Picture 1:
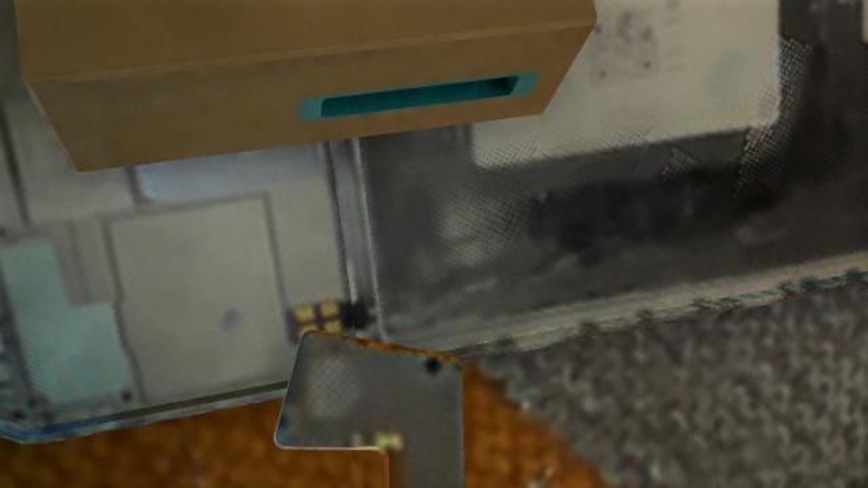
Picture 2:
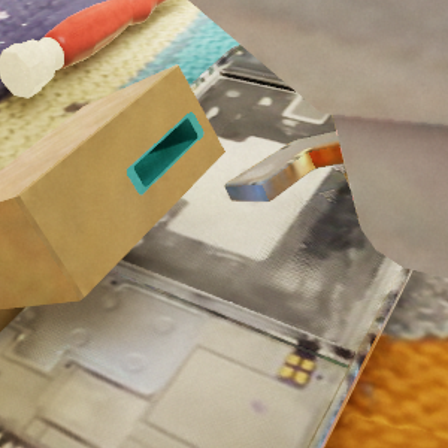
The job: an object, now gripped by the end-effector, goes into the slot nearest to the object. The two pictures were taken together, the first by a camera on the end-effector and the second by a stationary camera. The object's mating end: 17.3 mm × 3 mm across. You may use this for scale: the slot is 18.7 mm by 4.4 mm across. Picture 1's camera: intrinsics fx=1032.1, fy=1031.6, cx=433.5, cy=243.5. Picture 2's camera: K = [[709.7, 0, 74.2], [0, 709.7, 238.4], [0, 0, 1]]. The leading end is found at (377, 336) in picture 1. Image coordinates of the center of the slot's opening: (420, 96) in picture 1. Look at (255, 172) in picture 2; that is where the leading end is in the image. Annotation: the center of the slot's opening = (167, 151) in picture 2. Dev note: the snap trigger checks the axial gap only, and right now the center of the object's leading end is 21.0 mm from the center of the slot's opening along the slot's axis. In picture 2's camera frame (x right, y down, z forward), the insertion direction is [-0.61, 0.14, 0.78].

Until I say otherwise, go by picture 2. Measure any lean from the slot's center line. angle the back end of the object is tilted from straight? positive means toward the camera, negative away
+12°

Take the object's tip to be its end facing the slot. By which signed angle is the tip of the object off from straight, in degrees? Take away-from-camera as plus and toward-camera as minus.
+12°

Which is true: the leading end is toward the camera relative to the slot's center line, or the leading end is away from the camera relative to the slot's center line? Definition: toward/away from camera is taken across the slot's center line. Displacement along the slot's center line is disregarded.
toward

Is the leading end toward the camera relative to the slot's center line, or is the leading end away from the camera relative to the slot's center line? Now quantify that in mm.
toward, 5.1 mm

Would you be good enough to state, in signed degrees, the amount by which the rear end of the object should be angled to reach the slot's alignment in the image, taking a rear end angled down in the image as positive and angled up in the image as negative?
-3°

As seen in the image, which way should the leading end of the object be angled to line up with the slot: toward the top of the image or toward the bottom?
bottom

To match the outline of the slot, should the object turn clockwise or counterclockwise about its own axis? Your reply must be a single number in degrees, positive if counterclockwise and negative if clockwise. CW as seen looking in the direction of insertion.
+6

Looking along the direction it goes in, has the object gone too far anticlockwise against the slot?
No

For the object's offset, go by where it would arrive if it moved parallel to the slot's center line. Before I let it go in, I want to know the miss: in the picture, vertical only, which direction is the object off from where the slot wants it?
Down
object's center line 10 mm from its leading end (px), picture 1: (372, 445)
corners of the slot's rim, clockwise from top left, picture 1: (322, 98), (520, 75), (510, 94), (320, 118)
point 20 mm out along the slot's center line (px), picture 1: (461, 301)
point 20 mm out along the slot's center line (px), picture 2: (256, 122)
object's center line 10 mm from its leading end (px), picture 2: (303, 164)
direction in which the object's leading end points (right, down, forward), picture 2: [-0.46, 0.03, 0.89]
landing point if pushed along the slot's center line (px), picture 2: (160, 197)
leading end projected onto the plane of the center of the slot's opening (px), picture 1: (339, 128)

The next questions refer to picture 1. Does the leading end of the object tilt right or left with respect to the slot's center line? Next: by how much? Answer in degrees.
right, 12 deg

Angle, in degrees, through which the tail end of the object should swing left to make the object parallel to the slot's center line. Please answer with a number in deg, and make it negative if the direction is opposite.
-12
